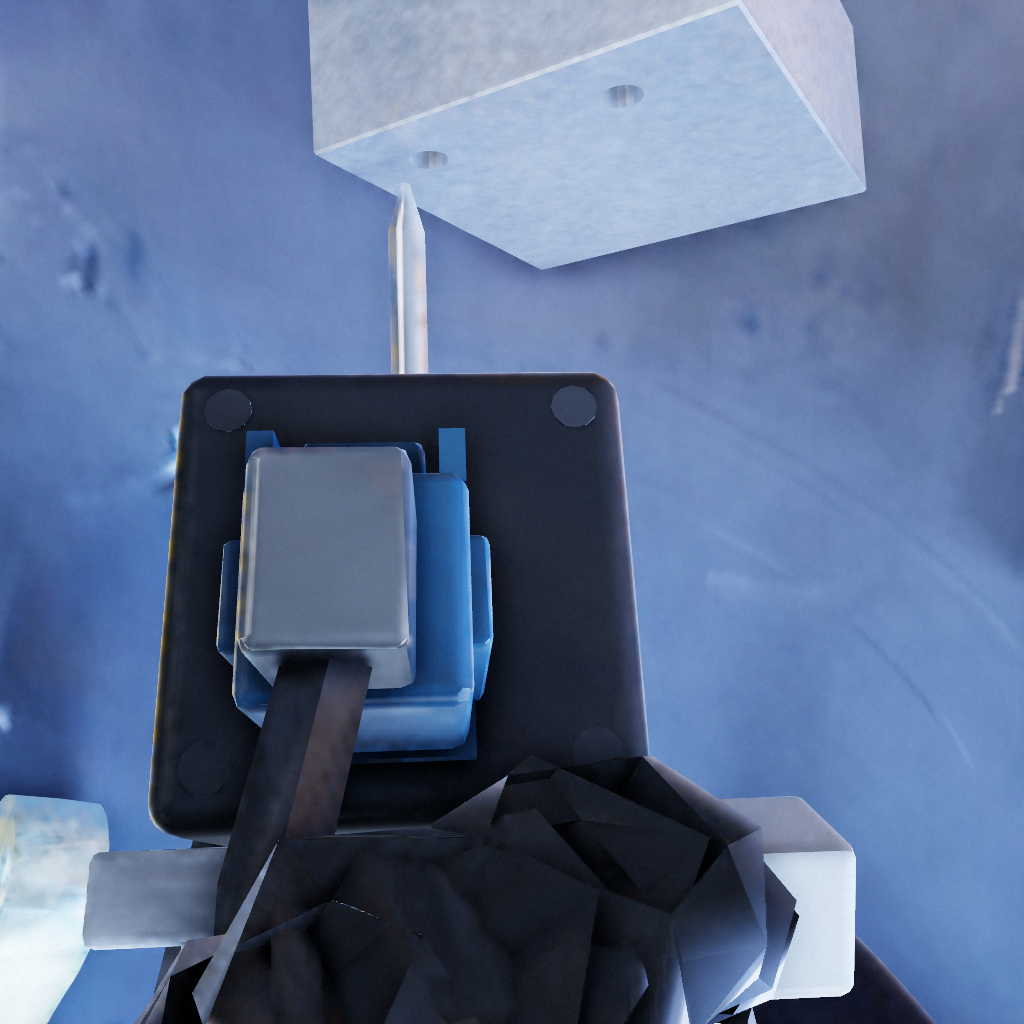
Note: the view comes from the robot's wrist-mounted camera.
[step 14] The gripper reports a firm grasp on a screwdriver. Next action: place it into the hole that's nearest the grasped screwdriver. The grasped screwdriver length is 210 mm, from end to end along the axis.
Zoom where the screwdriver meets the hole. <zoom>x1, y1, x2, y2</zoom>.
<zoom>280, 90, 530, 340</zoom>
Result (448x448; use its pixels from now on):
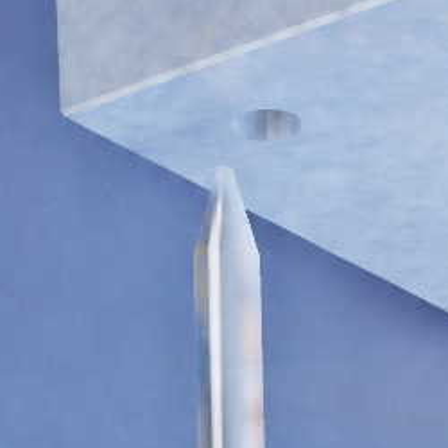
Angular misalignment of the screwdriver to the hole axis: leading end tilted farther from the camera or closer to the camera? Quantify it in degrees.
Closer, 2°
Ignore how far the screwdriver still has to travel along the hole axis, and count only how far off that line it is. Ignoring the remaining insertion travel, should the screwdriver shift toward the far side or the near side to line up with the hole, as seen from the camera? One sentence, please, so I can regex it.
It should shift toward the far side.
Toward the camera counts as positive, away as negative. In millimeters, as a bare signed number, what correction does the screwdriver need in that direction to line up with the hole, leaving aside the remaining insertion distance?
-3.4
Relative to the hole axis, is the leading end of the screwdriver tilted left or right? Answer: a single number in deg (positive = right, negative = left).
1
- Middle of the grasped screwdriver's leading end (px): (224, 168)
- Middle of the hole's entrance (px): (266, 125)
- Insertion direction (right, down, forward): [-0.05, -1.00, 0.08]
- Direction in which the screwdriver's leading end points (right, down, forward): [-0.02, -1.00, 0.04]
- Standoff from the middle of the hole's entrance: 5.5 mm
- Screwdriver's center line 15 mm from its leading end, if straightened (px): (231, 329)
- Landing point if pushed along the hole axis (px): (221, 110)
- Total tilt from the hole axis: 3°
